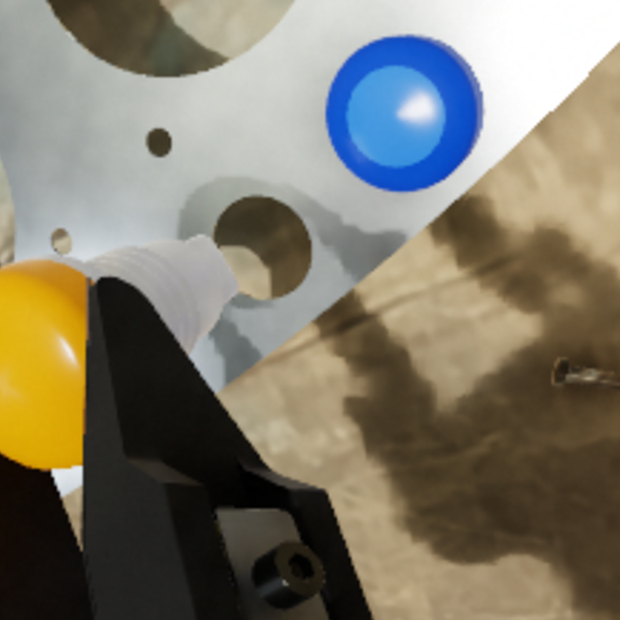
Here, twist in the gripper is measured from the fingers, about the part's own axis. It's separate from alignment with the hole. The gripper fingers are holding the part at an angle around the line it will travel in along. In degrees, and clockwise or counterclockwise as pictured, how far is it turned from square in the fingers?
14 degrees, clockwise
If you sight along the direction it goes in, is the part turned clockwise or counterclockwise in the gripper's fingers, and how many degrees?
Clockwise, 14 degrees
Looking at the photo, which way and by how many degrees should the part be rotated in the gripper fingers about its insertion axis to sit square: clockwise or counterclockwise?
counterclockwise, 14°
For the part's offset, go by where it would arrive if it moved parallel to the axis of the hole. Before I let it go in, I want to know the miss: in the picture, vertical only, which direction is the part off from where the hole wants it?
Up
